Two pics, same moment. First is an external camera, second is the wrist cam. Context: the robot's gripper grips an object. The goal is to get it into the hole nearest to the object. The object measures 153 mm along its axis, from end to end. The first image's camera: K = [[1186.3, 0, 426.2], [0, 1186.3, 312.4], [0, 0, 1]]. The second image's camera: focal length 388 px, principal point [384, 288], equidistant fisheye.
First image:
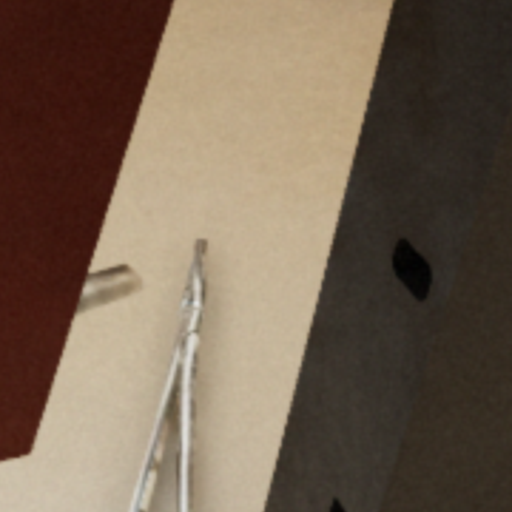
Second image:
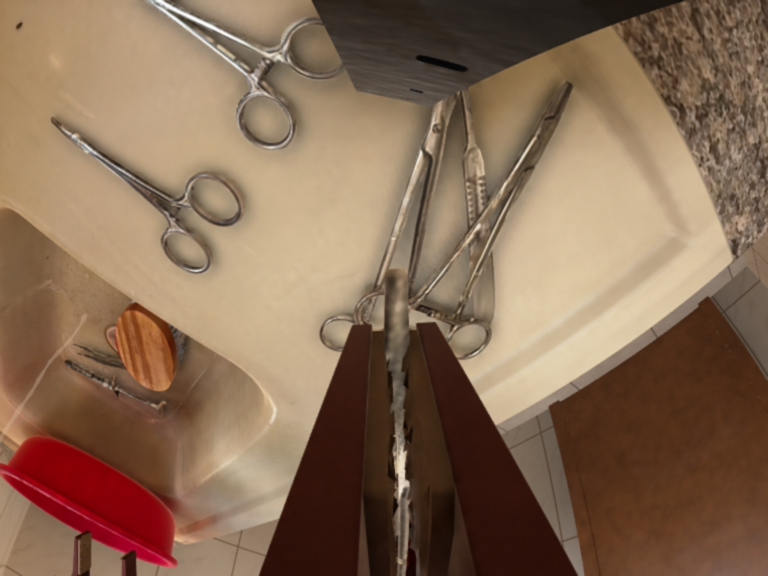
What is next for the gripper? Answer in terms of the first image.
Swing the object's rear end 12 degrees toward the top of the picture and 8 degrees further from the camera, pivoting on its leading end. Move the object 1.7 mm toward the bottom of the picture and 1.4 mm further from the camera. Then push it straight in.
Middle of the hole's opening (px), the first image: [411, 269]
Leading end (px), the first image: [136, 276]
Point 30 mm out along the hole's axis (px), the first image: [119, 297]
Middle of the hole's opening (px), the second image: [441, 63]
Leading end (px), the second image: [395, 269]
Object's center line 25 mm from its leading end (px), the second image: [397, 402]
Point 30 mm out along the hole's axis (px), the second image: [392, 272]
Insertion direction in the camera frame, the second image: [0.21, -0.90, -0.37]
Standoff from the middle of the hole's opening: 28.8 mm
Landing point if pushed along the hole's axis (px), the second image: [445, 60]
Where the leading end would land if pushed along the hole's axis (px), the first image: [417, 251]
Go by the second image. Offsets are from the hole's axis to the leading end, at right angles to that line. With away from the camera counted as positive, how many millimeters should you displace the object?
2.2 mm
